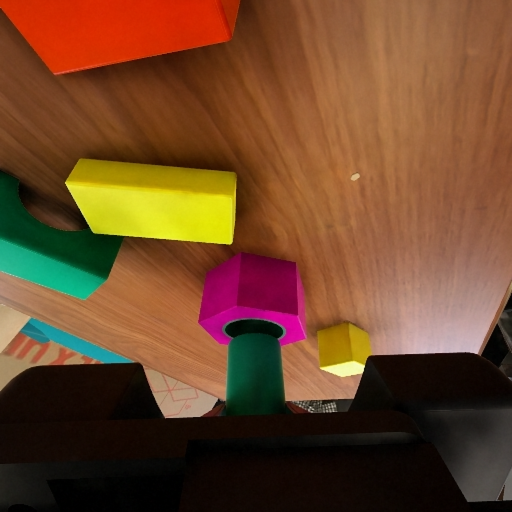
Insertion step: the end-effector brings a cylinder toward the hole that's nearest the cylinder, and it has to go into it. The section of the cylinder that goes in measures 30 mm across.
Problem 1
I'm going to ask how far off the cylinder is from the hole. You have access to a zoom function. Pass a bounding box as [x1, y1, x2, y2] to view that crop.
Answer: [190, 310, 350, 470]
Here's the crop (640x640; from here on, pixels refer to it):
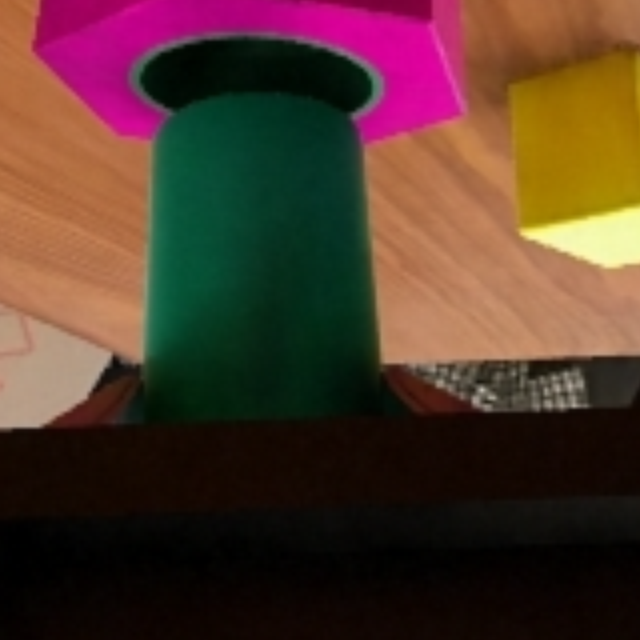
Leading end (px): [257, 139]
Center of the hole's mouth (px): [256, 86]
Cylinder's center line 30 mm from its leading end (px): [261, 364]
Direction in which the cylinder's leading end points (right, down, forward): [-0.02, -0.74, 0.67]
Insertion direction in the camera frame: [0.04, -0.81, 0.59]
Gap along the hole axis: 4 mm
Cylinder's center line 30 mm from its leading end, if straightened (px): [246, 371]
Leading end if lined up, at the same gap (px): [255, 116]
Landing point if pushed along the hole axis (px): [258, 111]
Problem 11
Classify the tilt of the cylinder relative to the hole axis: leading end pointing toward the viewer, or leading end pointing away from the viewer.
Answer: Away
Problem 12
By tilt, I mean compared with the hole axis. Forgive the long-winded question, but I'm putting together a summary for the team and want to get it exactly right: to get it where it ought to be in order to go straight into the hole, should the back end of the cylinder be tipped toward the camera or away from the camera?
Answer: Away
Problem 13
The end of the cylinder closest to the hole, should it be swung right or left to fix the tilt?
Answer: It should be swung right.
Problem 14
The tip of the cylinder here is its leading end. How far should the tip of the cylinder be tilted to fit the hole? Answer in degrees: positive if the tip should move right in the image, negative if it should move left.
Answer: +3°
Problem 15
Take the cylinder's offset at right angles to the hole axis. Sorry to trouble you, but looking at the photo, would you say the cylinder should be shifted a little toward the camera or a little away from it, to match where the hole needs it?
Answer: toward
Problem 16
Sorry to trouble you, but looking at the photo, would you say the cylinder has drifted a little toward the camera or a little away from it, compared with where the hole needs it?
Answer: away
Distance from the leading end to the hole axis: 9 mm
